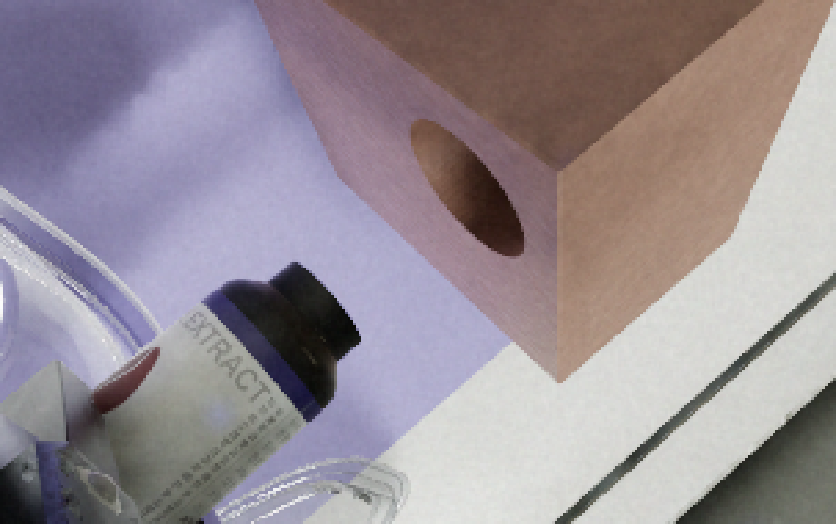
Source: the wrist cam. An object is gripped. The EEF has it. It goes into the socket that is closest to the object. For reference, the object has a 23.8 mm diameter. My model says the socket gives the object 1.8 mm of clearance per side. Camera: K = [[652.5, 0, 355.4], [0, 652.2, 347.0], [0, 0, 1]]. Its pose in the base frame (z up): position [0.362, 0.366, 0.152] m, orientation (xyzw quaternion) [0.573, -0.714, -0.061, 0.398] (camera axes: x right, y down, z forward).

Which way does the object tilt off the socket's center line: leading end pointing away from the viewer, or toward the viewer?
away
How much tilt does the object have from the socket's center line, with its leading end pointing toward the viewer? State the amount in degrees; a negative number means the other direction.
-7
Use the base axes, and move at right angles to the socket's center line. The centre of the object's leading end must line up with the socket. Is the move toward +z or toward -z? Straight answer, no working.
-z
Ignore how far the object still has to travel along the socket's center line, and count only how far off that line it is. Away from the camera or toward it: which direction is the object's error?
Toward the camera.
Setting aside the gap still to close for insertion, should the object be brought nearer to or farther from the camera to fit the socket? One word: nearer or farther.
farther
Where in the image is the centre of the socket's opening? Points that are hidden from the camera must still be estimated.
(465, 191)
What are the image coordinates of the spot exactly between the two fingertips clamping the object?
(85, 484)
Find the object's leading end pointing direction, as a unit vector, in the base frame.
[0.37, -0.92, -0.10]
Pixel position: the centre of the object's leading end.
(325, 302)
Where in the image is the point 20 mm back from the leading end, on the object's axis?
(223, 389)
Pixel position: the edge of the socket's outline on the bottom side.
(517, 257)
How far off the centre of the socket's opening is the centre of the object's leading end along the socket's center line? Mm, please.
29.1 mm
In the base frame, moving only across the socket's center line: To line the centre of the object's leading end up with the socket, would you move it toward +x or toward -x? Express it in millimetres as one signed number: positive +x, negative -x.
-3.6
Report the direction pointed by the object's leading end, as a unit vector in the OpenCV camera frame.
[0.74, -0.65, 0.17]
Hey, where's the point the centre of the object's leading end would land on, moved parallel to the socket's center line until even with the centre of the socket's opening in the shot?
(471, 181)
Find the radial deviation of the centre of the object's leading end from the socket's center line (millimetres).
5.2
